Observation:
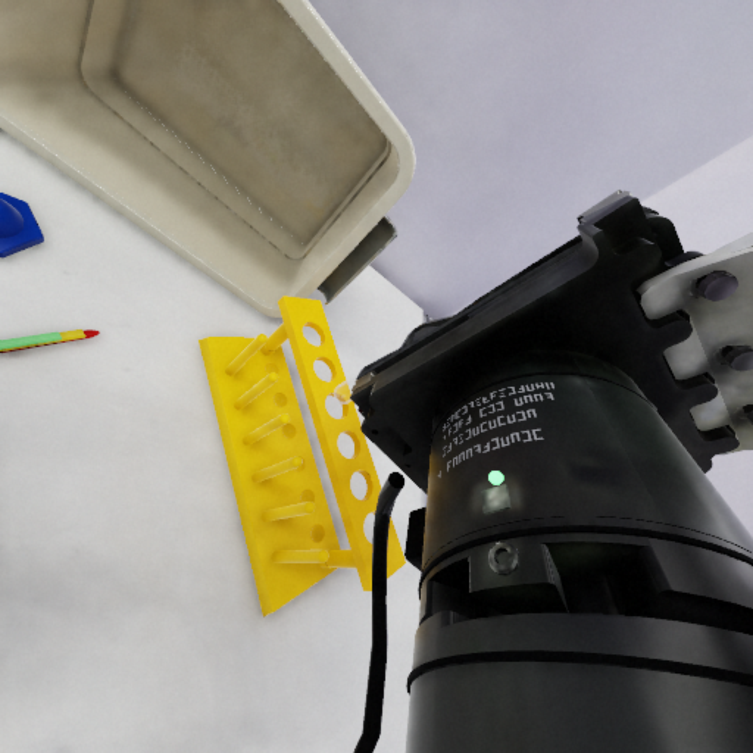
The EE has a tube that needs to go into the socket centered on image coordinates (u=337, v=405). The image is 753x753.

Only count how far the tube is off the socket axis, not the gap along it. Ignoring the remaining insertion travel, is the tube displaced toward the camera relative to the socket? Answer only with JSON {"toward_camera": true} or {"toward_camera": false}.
{"toward_camera": true}

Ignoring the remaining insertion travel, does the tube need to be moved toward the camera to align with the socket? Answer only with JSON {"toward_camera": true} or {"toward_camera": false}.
{"toward_camera": false}

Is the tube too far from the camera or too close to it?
Too close to the camera, by 11 mm.

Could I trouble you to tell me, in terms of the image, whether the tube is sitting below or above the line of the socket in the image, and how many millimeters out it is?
Above, 5 mm

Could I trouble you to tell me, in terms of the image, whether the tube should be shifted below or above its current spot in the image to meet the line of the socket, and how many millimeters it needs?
Below, 5 mm
